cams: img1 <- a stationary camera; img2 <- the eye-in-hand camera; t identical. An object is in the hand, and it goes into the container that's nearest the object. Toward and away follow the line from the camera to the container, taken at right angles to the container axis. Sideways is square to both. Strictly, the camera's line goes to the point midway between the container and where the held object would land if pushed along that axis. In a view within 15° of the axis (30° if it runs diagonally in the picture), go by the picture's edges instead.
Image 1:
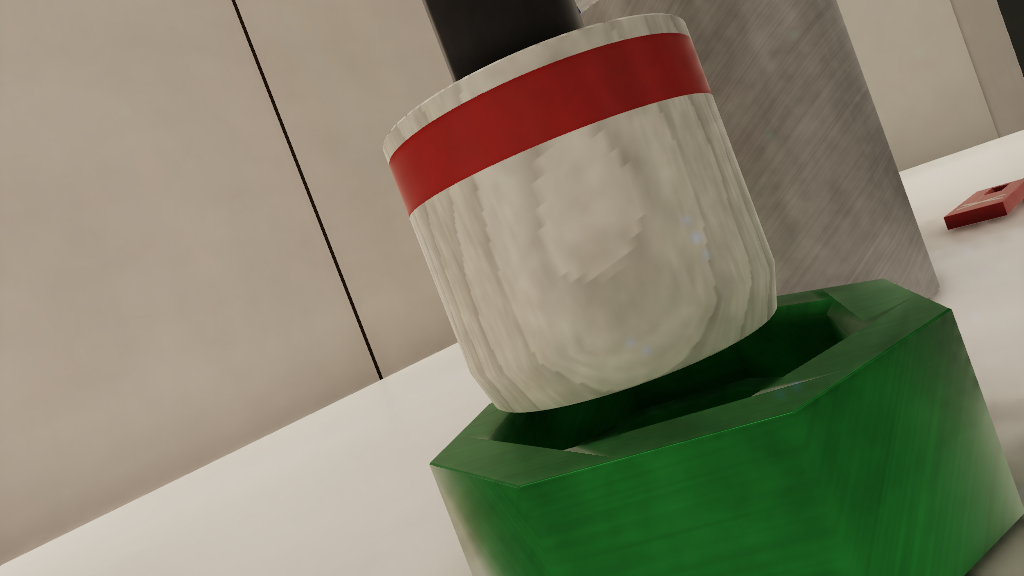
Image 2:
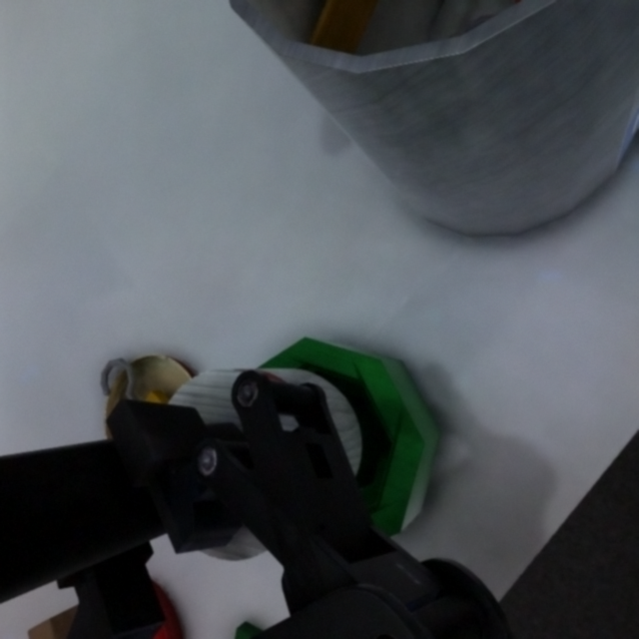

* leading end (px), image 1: (630, 353)
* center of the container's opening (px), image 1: (663, 367)
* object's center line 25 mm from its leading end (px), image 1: (577, 213)
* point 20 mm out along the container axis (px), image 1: (620, 253)
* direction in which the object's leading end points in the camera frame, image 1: [0.36, 0.93, 0.03]
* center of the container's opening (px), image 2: (314, 446)
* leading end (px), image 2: (300, 440)
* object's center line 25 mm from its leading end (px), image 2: (262, 451)
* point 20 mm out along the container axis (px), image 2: (287, 455)
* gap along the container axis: 3.7 mm
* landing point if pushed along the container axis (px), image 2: (304, 439)
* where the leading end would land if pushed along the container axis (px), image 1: (638, 373)

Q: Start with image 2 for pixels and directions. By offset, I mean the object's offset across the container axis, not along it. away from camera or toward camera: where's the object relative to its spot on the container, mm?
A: away from camera, 3.0 mm

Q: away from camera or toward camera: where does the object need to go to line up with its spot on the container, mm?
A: toward camera, 3.0 mm

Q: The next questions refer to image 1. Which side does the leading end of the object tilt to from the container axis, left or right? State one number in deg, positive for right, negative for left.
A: 0
